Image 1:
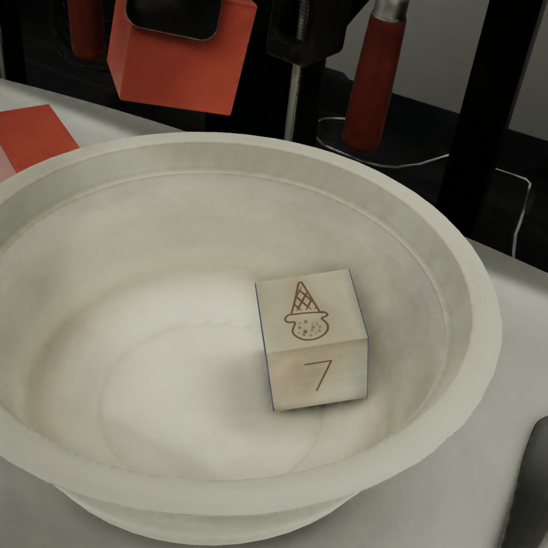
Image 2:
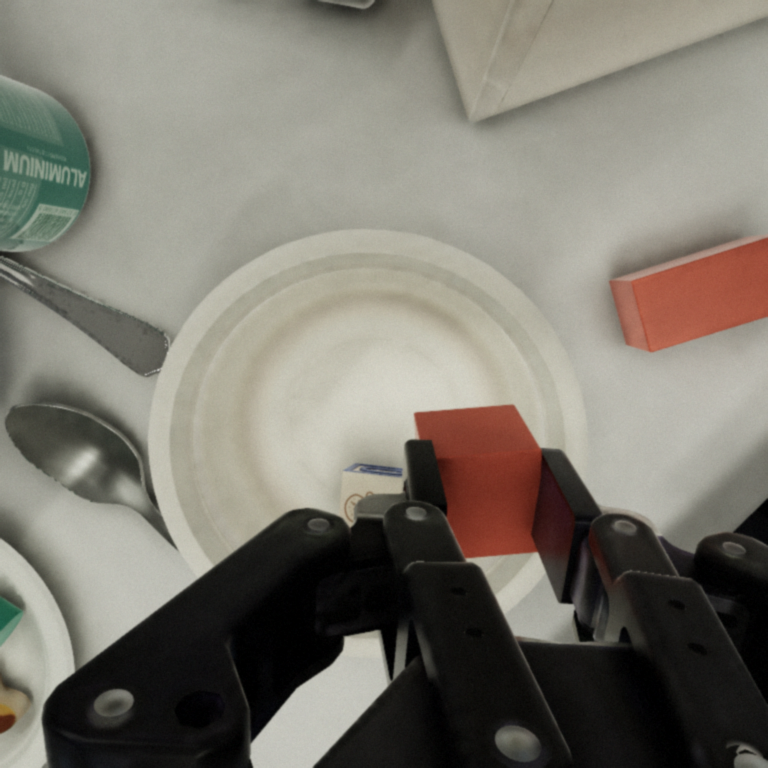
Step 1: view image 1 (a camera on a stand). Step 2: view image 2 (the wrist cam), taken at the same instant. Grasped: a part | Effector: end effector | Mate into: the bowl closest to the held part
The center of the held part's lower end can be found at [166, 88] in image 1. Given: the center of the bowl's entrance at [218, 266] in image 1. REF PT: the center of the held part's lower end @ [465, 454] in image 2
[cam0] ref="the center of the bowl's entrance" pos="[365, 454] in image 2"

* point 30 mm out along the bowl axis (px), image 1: [222, 173]
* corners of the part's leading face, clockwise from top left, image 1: [105, 61], [207, 77], [231, 116], [119, 100]
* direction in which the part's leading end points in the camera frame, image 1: [-0.26, 0.82, 0.50]
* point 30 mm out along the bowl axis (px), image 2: [358, 480]
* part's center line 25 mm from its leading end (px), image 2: [481, 498]
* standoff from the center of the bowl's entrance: 38.1 mm
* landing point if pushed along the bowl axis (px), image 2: [456, 425]
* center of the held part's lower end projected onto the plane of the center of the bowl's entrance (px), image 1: [167, 204]
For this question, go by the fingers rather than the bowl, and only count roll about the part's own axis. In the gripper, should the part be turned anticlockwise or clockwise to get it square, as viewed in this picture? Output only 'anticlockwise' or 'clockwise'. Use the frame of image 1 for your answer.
clockwise
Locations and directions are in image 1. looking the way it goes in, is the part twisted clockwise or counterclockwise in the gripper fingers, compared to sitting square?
counterclockwise
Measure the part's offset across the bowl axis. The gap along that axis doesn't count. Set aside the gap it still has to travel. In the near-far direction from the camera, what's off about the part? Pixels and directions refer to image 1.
It's too far from the camera.
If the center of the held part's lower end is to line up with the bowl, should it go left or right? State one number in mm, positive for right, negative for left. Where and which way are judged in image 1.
15.0
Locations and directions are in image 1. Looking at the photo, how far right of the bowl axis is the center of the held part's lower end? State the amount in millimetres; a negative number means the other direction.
-15.0
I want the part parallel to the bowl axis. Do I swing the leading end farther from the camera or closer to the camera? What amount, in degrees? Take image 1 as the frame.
farther, 7 degrees
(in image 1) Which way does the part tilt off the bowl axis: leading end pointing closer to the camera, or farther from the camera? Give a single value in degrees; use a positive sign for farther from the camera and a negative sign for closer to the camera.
-7
